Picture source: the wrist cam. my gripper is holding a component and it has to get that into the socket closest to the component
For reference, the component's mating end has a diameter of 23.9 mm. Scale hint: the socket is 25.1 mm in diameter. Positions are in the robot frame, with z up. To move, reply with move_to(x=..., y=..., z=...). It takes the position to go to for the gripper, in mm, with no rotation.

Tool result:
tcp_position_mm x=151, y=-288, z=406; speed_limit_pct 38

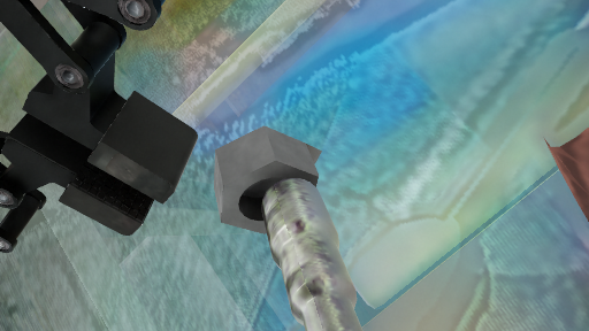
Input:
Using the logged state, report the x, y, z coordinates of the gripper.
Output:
x=151, y=-288, z=406
